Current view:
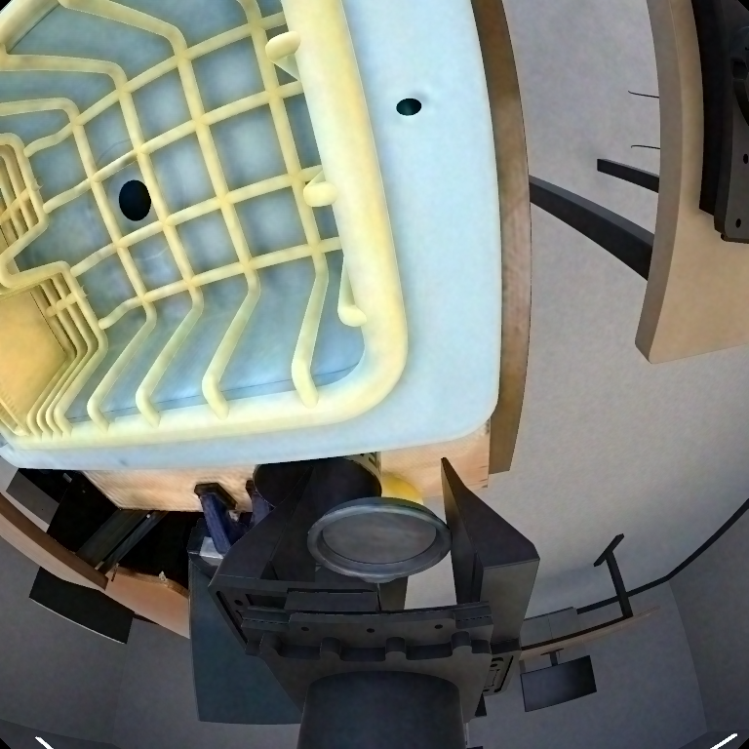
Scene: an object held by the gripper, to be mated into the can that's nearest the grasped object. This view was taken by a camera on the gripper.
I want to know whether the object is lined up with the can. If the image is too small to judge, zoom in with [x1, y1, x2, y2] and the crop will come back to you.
[170, 290, 590, 710]
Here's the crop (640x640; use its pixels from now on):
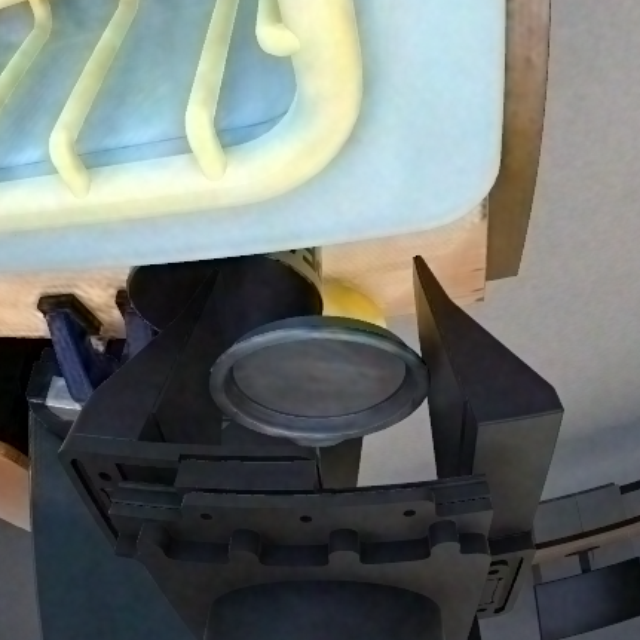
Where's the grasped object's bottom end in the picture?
[319, 372]
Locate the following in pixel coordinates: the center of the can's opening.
[223, 306]
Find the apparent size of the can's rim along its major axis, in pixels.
190 px
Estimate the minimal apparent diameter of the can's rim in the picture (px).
101 px
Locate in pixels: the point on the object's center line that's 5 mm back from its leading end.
[319, 385]
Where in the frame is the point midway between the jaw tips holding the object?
[320, 278]
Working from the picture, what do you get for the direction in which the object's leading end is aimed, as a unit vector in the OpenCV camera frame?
[0.00, -0.52, 0.85]
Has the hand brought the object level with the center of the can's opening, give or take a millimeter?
No
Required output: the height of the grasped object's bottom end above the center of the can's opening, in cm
2.02 cm
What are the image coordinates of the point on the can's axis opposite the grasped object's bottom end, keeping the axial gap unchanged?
[217, 360]
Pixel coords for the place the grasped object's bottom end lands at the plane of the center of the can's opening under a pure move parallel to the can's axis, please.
[318, 318]
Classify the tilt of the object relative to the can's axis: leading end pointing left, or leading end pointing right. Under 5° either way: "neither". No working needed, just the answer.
neither
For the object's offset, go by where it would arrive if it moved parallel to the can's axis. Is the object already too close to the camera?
No
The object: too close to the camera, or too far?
Too far
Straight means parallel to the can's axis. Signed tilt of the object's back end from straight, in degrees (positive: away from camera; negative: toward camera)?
-7°
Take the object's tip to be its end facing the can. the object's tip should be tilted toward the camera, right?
yes
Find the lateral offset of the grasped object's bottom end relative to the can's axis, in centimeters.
3.16 cm
